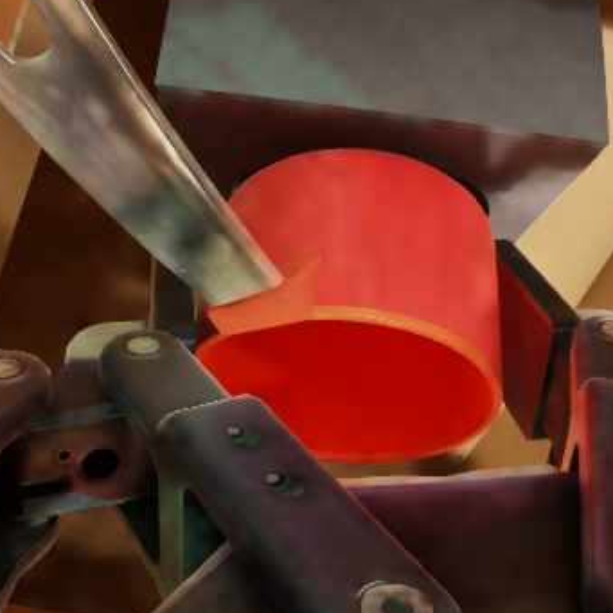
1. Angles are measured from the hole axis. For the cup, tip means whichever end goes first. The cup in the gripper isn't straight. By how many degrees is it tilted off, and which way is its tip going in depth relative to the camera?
18°, tip away from the camera
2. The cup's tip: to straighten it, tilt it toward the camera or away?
Toward, by 18°.
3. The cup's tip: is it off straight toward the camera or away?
Away, by 18°.
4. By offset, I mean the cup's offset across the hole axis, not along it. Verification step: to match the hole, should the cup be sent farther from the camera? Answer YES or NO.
YES
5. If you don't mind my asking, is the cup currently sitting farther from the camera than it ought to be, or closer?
closer
